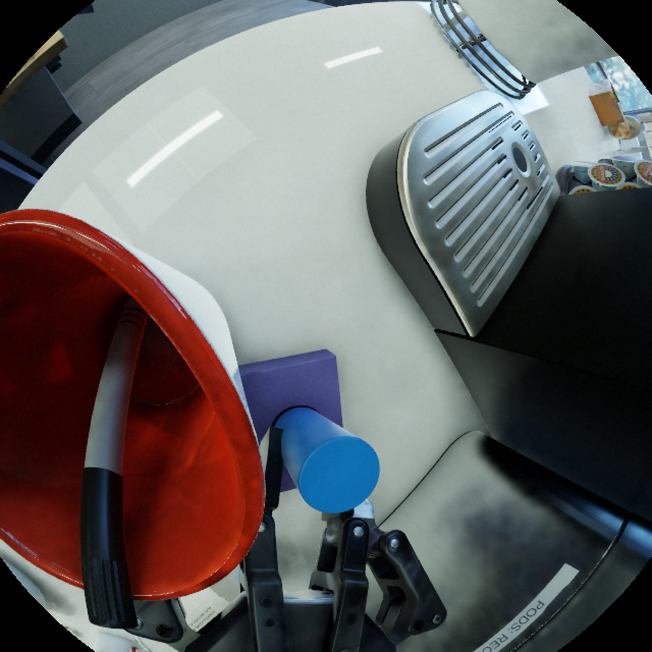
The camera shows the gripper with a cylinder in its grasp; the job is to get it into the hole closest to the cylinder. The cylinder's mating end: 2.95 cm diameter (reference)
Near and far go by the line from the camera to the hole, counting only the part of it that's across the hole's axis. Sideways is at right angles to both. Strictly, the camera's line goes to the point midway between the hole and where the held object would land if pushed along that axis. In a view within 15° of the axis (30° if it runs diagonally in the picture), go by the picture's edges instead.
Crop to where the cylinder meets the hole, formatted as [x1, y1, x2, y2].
[230, 350, 410, 530]
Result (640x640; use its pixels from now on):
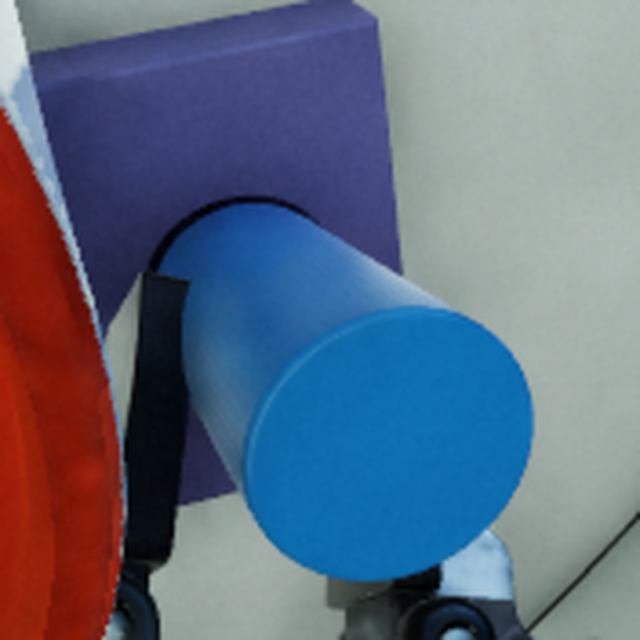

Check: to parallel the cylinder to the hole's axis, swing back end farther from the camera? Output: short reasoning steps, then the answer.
Leading end at (250, 298)
50 mm back along its center line: (363, 422)
If it were straight, that would be at (372, 517)
The difference has a component of 77.9 px closer to the camera
At about 6.43 px/mm, that's 77.9 / 6.43 = 12.1 mm
Its back end leans asin(12.1 / 50) = 14° that way, so its leading end points farther from the camera
Answer: yes
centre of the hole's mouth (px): (242, 284)
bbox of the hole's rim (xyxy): [144, 195, 336, 366]
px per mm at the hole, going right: 6.5
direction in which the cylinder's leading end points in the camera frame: [-0.31, 0.11, 0.94]
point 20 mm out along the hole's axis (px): (279, 354)
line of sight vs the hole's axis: 33°
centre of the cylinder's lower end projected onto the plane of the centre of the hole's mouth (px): (242, 283)
